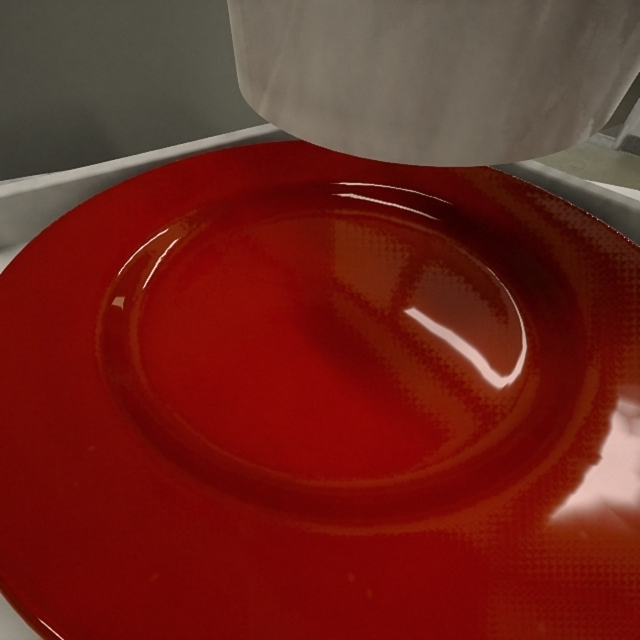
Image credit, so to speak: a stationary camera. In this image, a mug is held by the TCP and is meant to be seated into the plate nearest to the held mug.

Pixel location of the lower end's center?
(418, 68)
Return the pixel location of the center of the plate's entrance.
(324, 254)
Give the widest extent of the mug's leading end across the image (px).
377 px
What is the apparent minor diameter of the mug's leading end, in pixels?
150 px
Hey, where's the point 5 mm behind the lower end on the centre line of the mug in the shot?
(423, 42)
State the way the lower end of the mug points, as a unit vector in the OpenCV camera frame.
[0.01, 0.60, 0.80]
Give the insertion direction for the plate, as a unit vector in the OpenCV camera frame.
[-0.03, 0.69, 0.72]
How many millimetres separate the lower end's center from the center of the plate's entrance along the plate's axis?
69.9 mm
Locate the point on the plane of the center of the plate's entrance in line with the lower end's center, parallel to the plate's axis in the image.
(374, 296)
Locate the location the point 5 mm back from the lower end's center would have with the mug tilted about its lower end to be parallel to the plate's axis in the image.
(423, 41)
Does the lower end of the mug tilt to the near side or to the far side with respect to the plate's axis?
Far side
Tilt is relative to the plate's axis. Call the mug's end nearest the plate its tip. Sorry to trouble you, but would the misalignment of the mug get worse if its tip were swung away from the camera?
Yes
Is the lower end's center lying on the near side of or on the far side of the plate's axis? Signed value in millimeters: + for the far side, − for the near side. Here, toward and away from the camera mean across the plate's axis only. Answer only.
-22.9
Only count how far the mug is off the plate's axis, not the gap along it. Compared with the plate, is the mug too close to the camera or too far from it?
Too close
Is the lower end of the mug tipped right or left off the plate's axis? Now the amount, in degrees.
Right, 1°
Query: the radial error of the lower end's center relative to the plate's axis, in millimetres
31.2 mm
